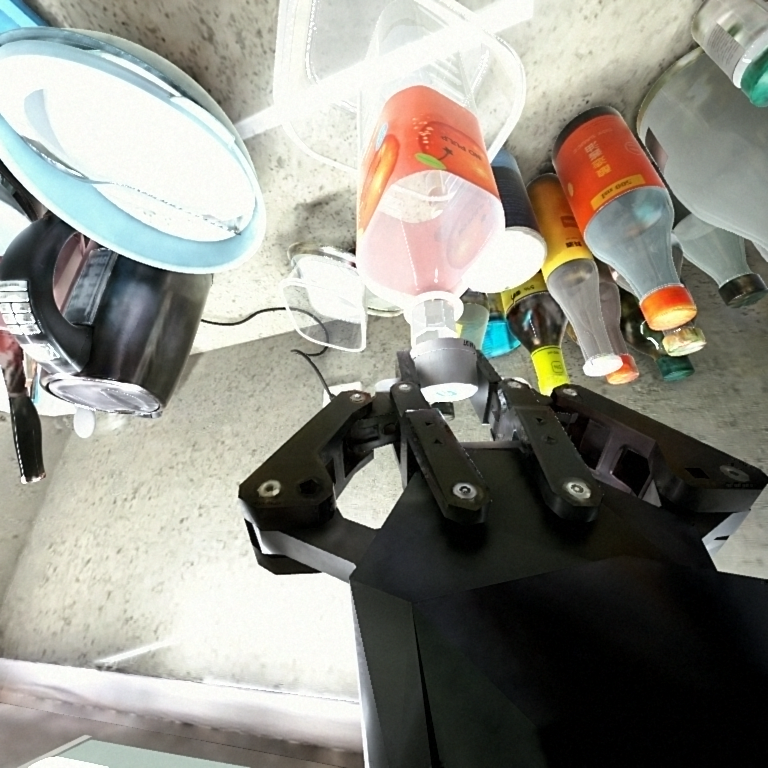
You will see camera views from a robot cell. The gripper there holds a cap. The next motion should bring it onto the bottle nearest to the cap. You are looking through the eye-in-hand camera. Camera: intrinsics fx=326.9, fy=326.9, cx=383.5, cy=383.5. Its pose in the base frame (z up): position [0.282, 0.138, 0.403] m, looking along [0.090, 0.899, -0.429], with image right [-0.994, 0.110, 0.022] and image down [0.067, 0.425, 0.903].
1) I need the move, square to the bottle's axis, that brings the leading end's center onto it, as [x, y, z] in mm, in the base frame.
[2.3, 13.9, 0.0]
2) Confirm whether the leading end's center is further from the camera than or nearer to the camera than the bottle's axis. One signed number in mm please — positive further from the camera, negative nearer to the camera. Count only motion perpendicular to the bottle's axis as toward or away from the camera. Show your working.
Leading end at (442, 350), bottle at (434, 340)
Gap along the axis ≈ 15.0 mm
Pushed straight on, it lands at (439, 325)
Its miss has a component of 14.4 px nearer to the camera
Scale that way ≈ 1.05 px/mm
Offset = 14.4 / 1.05 = 13.7 mm
=> -13.7
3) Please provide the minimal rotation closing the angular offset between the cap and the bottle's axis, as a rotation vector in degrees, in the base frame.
[8, 0, 0]
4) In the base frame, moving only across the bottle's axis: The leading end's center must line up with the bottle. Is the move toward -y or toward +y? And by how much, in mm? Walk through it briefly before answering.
Move to the right ≈ -3.6 mm, along [-1.00, -0.10, 0.00]
Move further from the camera ≈ 13.6 mm, along [-0.10, 1.00, 0.00]
y: -3.6 × -0.1 + 13.6 × 1.0 = 14.0 mm
=> +y, 14.0 mm
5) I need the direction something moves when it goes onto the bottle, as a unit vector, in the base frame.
[0.00, 0.00, -1.00]
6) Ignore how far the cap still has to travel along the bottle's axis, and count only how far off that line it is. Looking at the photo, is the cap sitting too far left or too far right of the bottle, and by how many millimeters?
Too far right, 3.6 mm
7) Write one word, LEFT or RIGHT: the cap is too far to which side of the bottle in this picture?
RIGHT
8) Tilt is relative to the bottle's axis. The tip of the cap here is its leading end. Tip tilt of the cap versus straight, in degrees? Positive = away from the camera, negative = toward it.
-8°
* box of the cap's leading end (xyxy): [410, 336, 475, 361]
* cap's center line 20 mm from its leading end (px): (446, 389)
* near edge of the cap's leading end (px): (441, 337)
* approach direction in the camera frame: [-0.02, -0.90, 0.43]
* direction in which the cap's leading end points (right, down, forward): [-0.04, -0.96, 0.29]
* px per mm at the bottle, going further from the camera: 1.0
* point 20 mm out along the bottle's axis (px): (437, 372)
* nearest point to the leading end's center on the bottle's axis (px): (436, 364)
